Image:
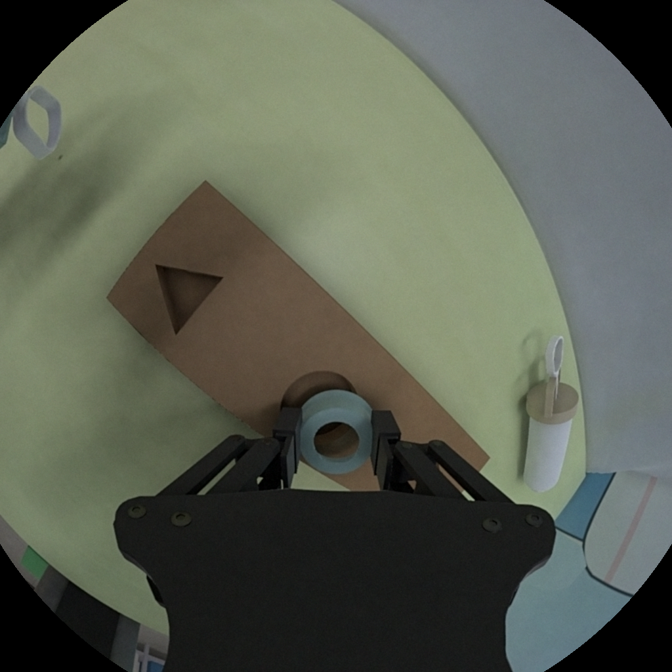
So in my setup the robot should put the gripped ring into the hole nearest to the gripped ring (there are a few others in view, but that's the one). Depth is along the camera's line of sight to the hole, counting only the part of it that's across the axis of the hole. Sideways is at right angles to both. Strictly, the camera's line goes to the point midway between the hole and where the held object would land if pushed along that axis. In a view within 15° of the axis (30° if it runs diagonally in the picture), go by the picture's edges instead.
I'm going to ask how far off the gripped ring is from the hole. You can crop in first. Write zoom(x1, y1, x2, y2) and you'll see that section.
zoom(200, 330, 400, 530)
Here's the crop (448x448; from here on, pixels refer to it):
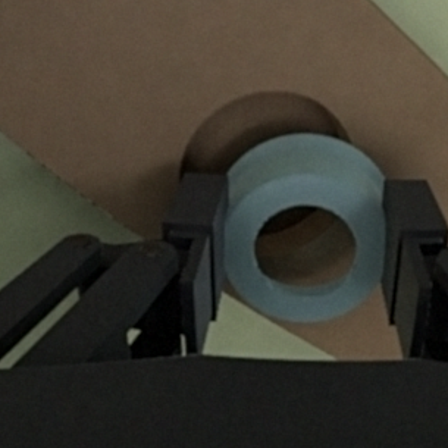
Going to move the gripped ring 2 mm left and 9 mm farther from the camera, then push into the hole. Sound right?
Not yet. That move goes the wrong way. Tilt the gripped ring's tail end 11° right and 11° farther from the camera, pivoting on its leading end. Shift the gripped ring 2 mm left and 9 mm closer to the camera. Then push it straight in.
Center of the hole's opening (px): [269, 177]
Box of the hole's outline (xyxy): [179, 90, 354, 256]
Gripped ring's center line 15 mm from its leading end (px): [305, 251]
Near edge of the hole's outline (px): [225, 103]
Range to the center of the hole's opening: 12.4 cm
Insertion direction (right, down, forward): [-0.27, -0.12, 0.96]
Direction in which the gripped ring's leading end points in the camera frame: [-0.01, -0.04, 1.00]
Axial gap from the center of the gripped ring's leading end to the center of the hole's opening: 6 mm
